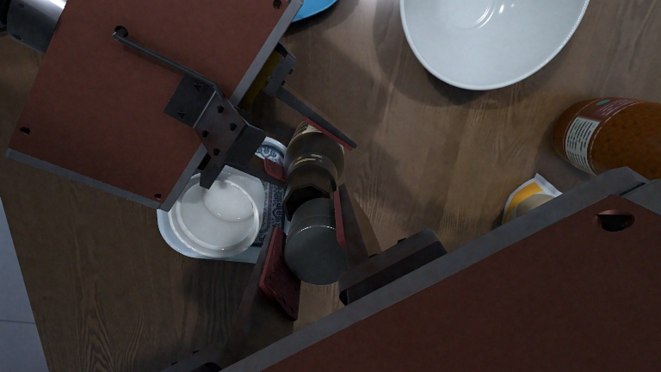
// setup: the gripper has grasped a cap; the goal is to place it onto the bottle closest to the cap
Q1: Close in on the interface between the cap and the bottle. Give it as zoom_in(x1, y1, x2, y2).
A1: zoom_in(240, 130, 380, 270)
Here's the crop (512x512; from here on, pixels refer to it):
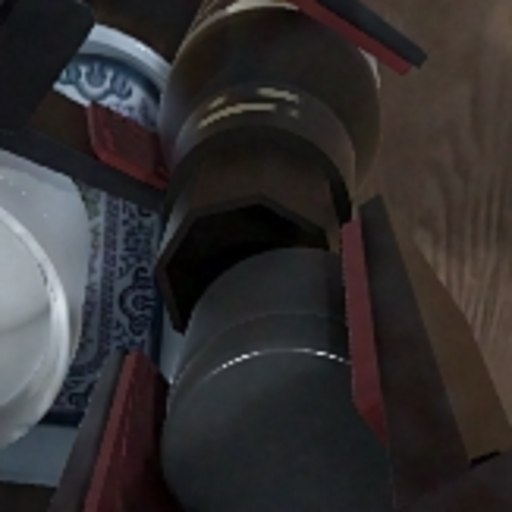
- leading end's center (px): (300, 355)
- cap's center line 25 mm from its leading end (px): (292, 453)
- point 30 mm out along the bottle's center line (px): (231, 394)
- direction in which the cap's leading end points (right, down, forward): [0.01, -0.33, 0.94]

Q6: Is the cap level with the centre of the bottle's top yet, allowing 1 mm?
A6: no
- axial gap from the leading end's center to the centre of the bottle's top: 5.8 mm
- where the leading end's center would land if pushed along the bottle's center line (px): (301, 335)

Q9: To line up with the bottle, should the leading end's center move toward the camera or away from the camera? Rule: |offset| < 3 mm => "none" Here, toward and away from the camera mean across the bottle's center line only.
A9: toward

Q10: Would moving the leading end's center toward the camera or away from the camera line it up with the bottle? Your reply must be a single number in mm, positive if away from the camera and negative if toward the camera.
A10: -7.5

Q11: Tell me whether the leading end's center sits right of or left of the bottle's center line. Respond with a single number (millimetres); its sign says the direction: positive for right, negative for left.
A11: +8.0

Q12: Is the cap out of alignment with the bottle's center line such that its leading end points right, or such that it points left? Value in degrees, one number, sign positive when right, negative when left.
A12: +1.0
